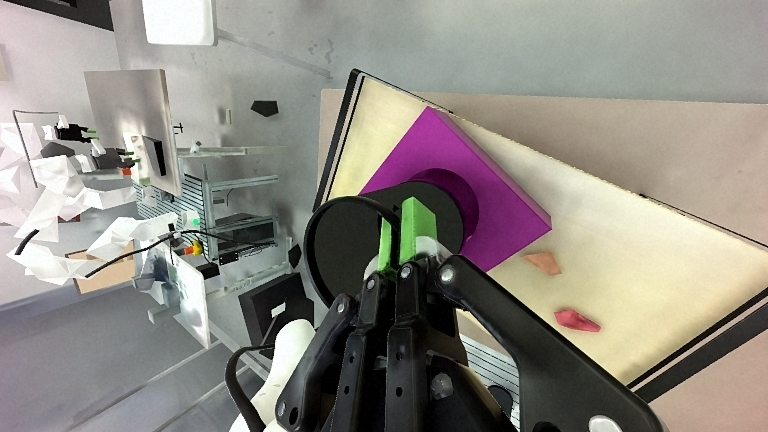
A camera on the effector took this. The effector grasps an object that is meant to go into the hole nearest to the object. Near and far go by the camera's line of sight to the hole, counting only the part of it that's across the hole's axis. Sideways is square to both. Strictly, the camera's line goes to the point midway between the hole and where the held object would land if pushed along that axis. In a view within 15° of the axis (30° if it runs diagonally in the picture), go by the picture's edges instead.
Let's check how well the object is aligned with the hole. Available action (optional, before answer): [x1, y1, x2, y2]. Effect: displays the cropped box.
[310, 100, 540, 330]
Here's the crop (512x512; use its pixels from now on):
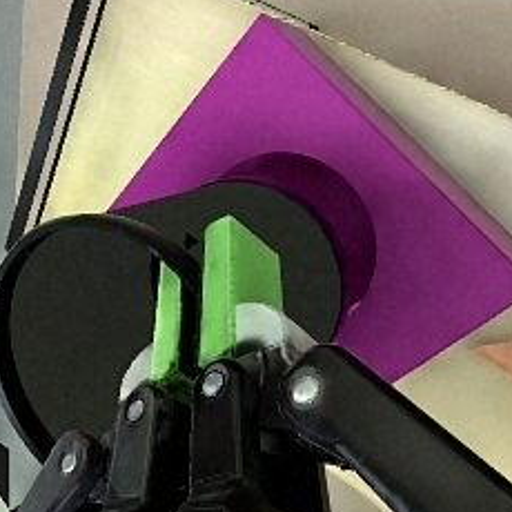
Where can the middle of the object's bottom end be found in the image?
(247, 278)
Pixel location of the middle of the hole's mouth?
(278, 247)
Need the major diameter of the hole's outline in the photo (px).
190 px
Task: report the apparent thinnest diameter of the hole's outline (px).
176 px
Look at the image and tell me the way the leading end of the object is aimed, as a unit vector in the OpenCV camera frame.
[0.51, -0.21, 0.83]
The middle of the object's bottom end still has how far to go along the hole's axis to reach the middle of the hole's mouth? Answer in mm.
29.8 mm
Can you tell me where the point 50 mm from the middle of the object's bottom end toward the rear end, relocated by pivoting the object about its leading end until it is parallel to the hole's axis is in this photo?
(184, 315)
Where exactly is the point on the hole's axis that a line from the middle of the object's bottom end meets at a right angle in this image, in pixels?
(251, 261)
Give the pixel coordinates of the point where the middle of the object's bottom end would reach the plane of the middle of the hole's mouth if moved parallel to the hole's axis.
(274, 262)
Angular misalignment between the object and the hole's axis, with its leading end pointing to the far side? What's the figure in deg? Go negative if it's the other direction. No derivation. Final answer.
0.2
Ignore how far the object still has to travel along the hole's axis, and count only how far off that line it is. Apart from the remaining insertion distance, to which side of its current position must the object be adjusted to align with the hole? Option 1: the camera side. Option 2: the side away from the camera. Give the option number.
1
